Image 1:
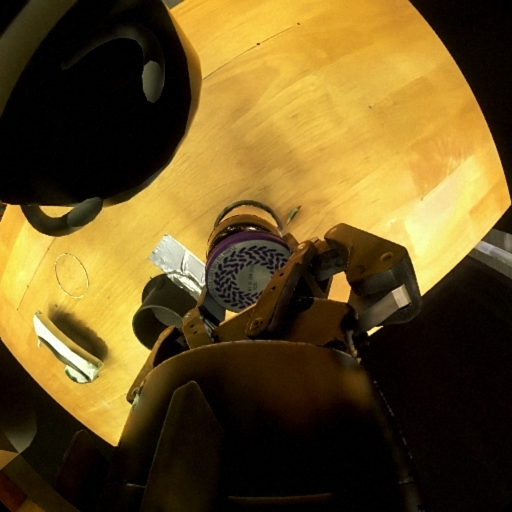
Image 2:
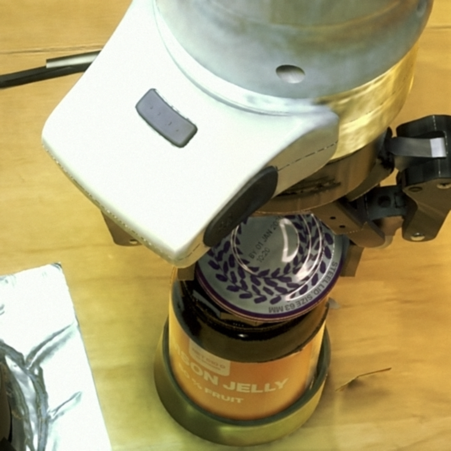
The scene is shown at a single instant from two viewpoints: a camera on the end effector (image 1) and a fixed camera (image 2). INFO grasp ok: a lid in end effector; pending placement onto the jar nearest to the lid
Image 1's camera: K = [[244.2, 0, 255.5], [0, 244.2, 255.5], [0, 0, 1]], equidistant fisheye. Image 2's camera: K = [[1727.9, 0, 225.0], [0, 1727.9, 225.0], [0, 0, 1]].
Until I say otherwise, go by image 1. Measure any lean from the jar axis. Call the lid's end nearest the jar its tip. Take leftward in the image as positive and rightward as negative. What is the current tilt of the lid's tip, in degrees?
10°
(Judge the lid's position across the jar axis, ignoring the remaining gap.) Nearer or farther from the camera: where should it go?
farther
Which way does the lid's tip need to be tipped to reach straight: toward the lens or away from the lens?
Away from the lens, by 13°.
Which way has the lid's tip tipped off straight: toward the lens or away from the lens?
Toward the lens, by 13°.
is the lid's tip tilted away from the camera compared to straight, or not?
no
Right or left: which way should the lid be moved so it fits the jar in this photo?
left
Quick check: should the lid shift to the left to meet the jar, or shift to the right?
It should shift to the left.
